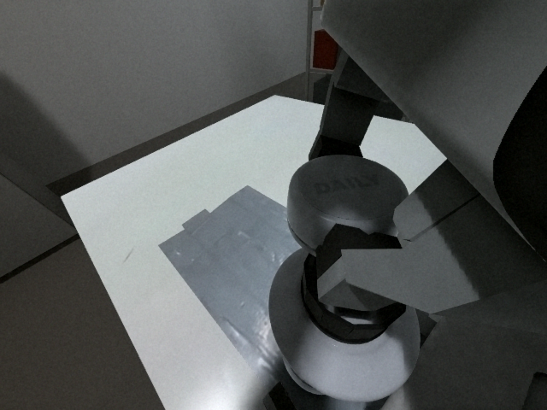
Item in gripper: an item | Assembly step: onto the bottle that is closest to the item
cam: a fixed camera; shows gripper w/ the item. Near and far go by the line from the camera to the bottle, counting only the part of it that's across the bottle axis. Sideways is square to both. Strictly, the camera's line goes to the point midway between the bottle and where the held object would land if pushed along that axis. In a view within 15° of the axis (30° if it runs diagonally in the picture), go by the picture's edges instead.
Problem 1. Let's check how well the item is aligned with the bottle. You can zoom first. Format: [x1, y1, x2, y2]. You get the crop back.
[240, 140, 490, 390]
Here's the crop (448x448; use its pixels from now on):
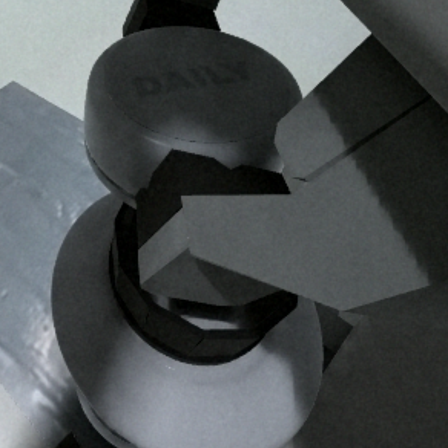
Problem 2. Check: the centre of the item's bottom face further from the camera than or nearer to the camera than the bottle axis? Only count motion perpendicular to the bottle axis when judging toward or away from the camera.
further
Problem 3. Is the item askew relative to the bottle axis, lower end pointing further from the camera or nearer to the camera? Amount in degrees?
1 degree nearer
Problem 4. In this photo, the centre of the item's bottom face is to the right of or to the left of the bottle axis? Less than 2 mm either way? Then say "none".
left
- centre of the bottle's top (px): [203, 239]
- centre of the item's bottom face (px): [174, 141]
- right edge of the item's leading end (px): [274, 174]
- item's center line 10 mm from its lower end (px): [182, 109]
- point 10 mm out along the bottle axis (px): [215, 214]
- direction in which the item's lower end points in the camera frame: [0.07, 0.70, 0.71]
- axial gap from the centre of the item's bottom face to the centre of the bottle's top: 5.9 mm
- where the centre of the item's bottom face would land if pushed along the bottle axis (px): [170, 156]
